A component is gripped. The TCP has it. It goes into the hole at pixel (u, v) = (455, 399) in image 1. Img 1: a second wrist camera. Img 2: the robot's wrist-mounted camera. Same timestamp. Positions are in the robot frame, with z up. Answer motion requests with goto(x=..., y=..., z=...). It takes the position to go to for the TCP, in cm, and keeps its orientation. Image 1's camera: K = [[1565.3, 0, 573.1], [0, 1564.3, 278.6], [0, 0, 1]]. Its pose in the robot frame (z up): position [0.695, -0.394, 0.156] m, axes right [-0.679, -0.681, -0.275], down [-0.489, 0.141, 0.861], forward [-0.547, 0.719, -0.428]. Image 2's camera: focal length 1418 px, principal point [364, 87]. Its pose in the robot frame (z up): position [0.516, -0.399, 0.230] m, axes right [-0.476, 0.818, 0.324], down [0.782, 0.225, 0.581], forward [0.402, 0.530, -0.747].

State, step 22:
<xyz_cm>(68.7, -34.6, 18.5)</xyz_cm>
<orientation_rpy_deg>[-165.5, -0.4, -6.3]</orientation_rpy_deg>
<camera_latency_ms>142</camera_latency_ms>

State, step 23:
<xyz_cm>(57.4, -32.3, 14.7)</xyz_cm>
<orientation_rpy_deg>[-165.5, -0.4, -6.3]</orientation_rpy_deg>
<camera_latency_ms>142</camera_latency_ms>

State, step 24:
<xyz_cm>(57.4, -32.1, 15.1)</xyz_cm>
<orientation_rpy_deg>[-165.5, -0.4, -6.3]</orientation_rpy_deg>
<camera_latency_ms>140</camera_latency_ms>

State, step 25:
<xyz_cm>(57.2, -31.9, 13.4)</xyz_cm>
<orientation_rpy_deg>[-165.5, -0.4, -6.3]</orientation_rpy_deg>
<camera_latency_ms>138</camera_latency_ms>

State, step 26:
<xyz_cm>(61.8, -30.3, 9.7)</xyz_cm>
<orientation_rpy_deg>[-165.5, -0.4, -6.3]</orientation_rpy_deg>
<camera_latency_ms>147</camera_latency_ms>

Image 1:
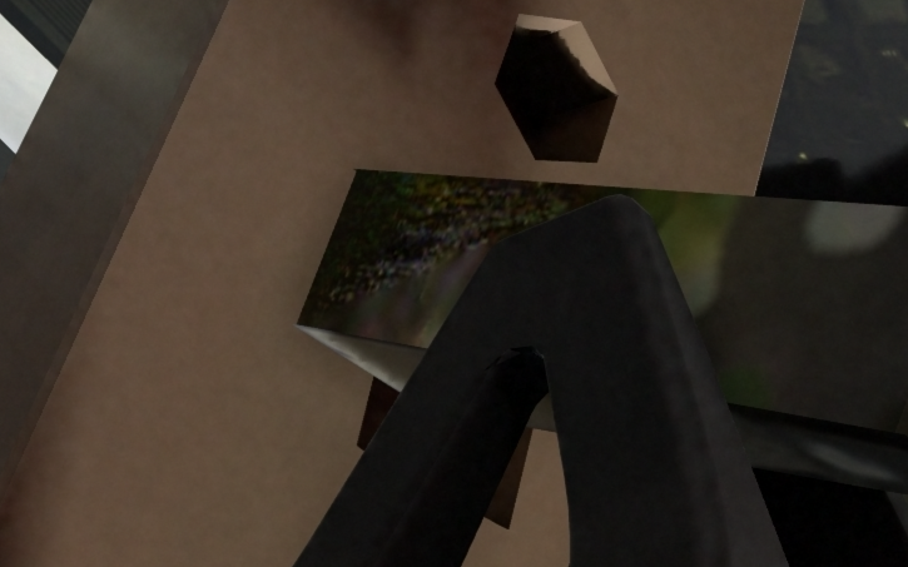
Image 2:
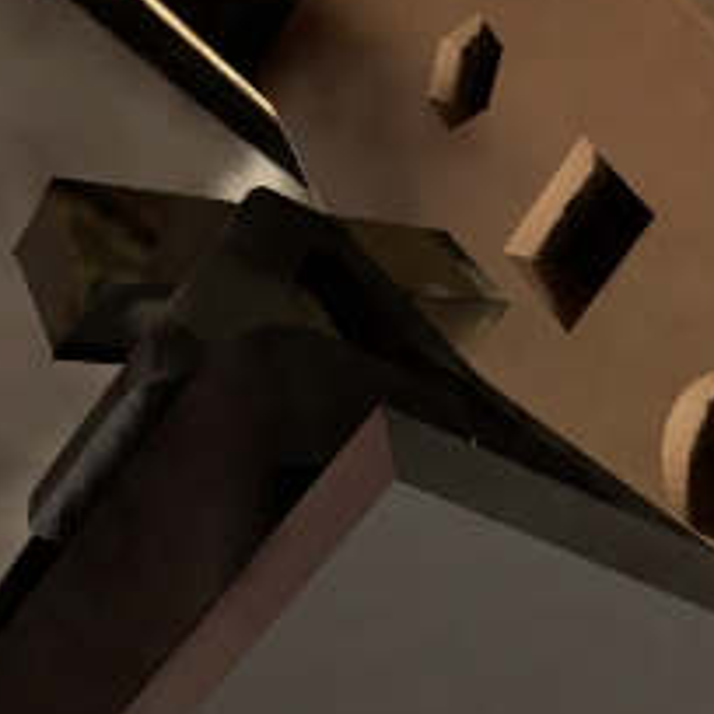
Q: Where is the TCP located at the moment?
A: (61.8, -30.3, 9.7)
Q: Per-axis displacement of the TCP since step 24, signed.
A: (4.4, 1.8, -5.4)
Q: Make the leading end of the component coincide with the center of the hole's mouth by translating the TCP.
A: goto(x=59.9, y=-29.2, z=9.8)
